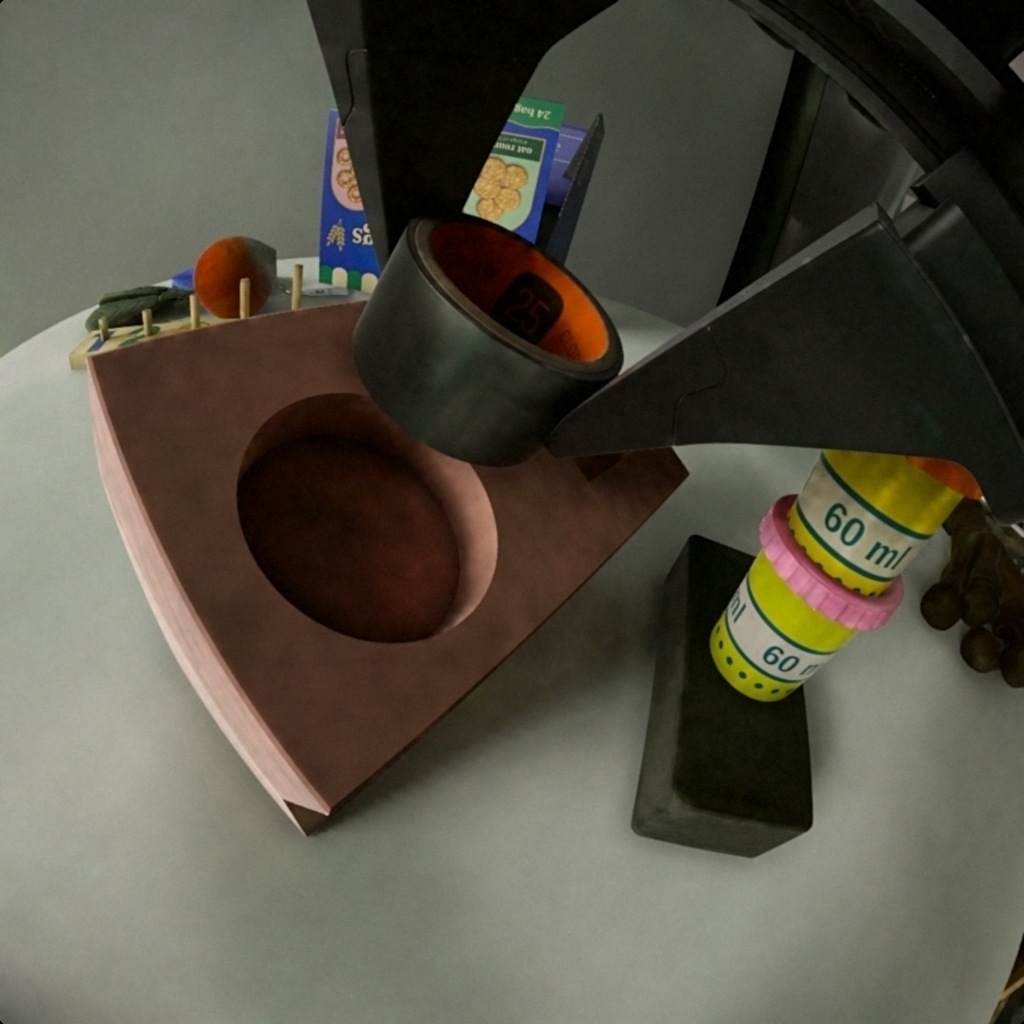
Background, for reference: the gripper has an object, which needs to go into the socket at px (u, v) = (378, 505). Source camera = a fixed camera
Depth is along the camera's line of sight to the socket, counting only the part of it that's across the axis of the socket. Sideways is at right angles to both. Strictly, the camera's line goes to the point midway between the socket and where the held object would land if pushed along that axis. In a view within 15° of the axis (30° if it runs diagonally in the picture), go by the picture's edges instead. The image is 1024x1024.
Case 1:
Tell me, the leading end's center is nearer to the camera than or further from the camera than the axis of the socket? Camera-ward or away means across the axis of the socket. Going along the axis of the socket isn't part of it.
Further
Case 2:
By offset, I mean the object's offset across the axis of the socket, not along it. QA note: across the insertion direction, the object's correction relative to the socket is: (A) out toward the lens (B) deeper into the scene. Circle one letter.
A
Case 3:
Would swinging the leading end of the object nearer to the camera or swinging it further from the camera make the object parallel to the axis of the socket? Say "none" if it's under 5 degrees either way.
none
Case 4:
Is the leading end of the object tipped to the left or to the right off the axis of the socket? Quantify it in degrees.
3 degrees right
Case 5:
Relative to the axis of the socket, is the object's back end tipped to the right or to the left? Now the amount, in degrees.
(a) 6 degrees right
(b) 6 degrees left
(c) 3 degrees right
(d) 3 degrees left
d
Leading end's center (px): (457,376)
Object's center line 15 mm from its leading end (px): (496,325)
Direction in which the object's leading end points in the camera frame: [-0.55, 0.48, 0.68]
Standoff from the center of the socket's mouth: 11 mm
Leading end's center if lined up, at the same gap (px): (404,473)
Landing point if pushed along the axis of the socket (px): (431,408)
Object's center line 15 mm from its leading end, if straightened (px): (498,327)
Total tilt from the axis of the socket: 3 degrees
